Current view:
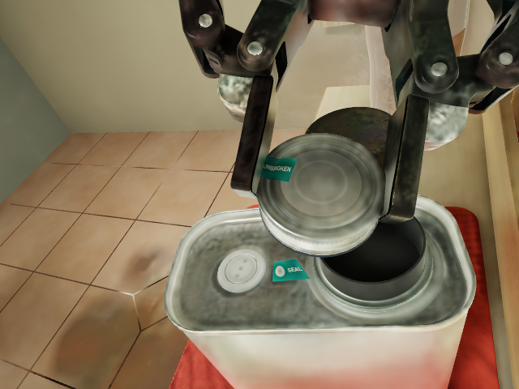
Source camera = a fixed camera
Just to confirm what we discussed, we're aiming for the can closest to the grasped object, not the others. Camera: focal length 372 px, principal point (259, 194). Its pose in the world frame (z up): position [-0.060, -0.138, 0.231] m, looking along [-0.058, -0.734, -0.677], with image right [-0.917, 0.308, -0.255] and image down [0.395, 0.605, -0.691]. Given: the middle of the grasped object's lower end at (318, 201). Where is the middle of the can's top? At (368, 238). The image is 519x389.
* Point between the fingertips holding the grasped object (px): (316, 210)
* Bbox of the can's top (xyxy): [315, 199, 426, 284]
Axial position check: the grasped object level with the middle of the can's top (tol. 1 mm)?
No
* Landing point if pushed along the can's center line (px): (324, 227)
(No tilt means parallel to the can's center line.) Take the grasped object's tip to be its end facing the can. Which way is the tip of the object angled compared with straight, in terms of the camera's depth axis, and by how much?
Away from the camera, 13°
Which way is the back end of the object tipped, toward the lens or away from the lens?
Toward the lens
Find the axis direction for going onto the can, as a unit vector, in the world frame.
[0.00, 0.00, -1.00]
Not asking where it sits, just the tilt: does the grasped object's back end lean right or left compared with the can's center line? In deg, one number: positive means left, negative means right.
-10
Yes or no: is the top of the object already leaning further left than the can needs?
no
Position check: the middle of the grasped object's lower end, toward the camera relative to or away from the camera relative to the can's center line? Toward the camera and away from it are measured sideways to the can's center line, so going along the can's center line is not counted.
Away
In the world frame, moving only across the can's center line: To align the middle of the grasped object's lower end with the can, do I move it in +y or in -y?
+y
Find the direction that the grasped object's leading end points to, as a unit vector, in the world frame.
[0.08, -0.27, -0.96]
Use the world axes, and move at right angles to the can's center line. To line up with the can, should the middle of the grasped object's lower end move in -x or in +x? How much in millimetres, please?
11.6 mm -x
